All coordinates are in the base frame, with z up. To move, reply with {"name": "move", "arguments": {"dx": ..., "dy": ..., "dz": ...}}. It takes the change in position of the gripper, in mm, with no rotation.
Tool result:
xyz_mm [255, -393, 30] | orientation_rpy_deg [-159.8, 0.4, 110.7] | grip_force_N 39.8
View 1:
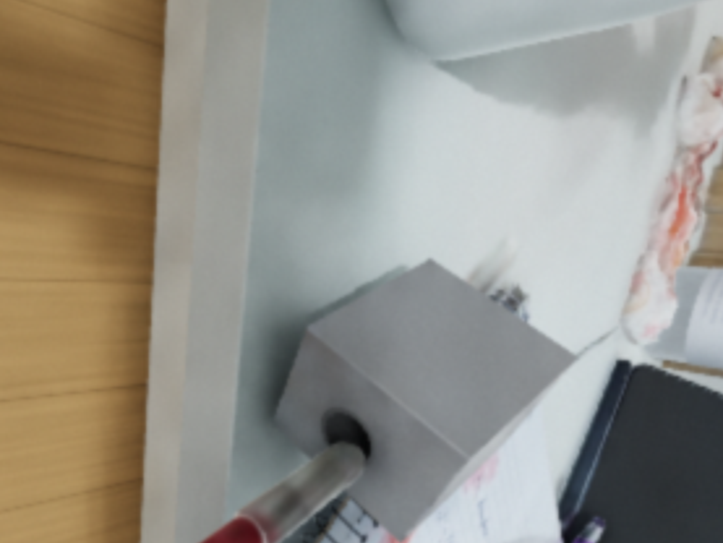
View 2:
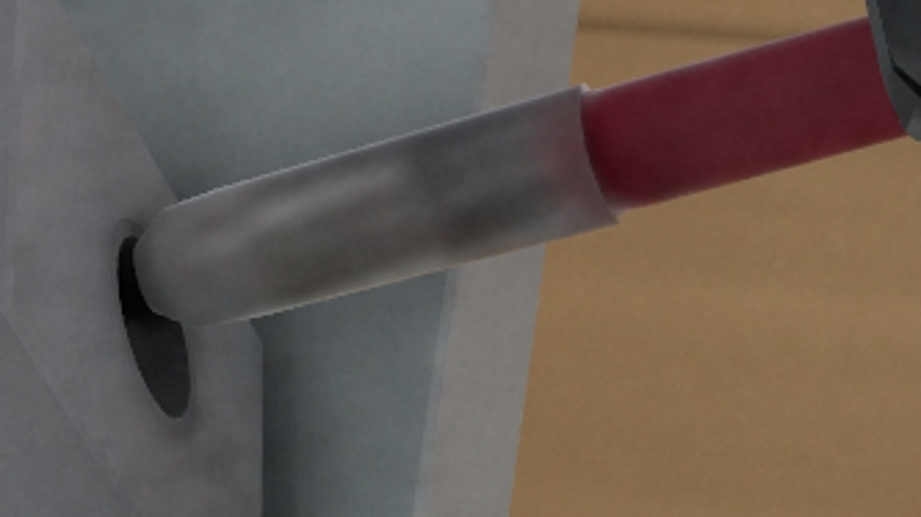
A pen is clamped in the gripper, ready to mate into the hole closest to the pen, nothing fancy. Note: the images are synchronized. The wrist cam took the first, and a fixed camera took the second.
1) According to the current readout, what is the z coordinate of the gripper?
30 mm
